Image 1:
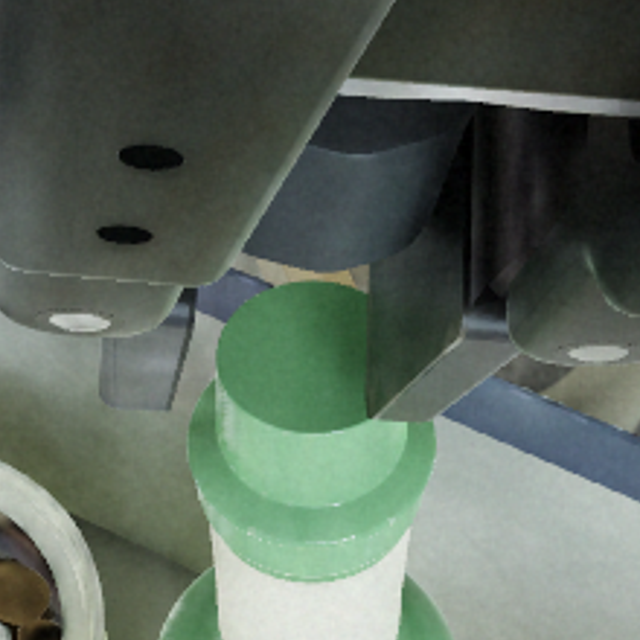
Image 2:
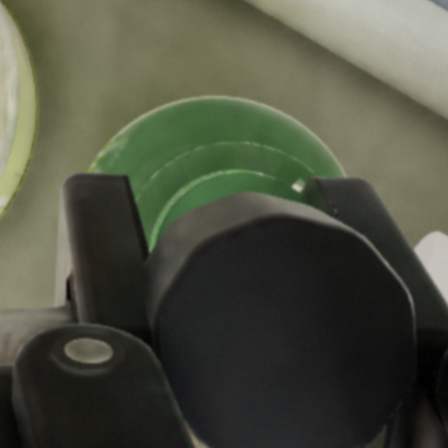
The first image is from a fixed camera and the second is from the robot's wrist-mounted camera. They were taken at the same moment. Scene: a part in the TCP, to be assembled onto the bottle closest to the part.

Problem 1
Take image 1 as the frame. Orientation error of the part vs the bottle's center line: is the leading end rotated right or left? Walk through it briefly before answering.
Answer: Leading end at x=309, y=159
10 mm back along its center line: x=328, y=78
If it were straight, that would be at x=310, y=64
The difference has a component of 17.7 px right
At about 13.13 px/mm, that's 17.7 / 13.13 = 1.3 mm
Its back end leans asin(1.3 / 10) = 7° that way, so its leading end points left
Answer: Left
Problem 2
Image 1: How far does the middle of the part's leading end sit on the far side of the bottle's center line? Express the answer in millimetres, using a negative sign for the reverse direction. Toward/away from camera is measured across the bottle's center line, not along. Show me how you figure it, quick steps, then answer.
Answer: Leading end at x=309, y=159, bottle at x=312, y=353
Gap along the axis ≈ 30.7 mm
Pushed straight on, it lands at x=307, y=380
Its miss has a component of 27.2 px towards the camera
Scale that way ≈ 7.85 px/mm
Offset = 27.2 / 7.85 = 3.5 mm
Answer: -3.5
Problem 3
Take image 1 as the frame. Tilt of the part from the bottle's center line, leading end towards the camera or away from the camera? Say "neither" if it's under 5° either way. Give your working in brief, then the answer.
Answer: Leading end at x=309, y=159
10 mm back along its center line: x=328, y=78
If it were straight, that would be at x=310, y=64
The difference has a component of 12.0 px towards the camera
At about 8.95 px/mm, that's 12.0 / 8.95 = 1.3 mm
Its back end leans asin(1.3 / 10) = 7° that way, so its leading end points away from the camera
Answer: Away
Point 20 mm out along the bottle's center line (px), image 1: x=314, y=218
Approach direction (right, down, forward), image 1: [0.03, 0.55, 0.84]
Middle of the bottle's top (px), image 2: x=242, y=260
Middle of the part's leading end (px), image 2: x=251, y=310
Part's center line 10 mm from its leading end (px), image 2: x=273, y=335
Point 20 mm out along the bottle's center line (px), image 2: x=252, y=268
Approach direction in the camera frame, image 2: [0.15, 0.04, 0.99]
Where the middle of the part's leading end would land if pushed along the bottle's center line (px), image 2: x=236, y=290
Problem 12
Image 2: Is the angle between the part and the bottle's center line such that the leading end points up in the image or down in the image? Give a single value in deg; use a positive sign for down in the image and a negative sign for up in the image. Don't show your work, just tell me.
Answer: -8
